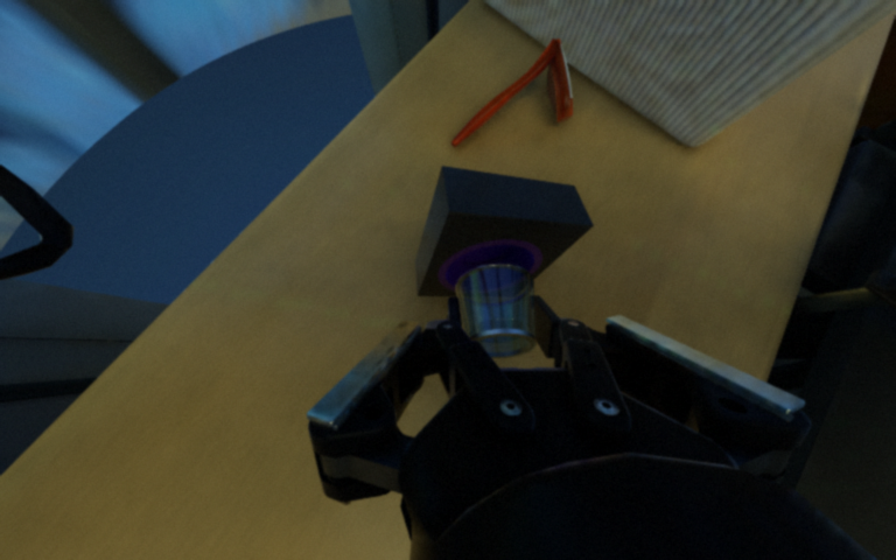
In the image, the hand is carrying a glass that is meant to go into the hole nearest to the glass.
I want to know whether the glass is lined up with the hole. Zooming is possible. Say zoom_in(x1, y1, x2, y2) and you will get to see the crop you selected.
zoom_in(410, 180, 590, 360)
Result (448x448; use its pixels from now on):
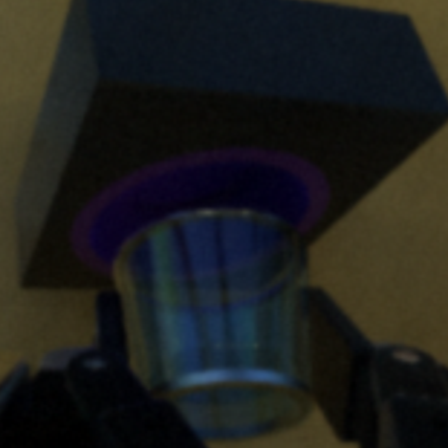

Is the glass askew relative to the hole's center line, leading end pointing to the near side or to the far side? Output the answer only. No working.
Far side

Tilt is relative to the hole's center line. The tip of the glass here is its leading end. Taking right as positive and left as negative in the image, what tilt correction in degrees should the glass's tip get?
-5°

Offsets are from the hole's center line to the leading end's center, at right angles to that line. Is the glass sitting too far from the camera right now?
Yes

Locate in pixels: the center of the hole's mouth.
(198, 226)

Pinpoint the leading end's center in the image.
(208, 264)

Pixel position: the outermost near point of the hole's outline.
(185, 167)

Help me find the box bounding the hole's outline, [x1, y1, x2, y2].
[89, 161, 309, 274]

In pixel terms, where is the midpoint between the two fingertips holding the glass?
(207, 319)

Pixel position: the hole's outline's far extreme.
(208, 270)

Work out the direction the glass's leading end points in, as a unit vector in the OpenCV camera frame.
[0.00, -0.82, 0.57]

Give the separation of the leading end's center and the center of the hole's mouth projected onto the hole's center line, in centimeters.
0.68 cm

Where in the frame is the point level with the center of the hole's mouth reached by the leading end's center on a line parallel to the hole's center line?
(203, 241)
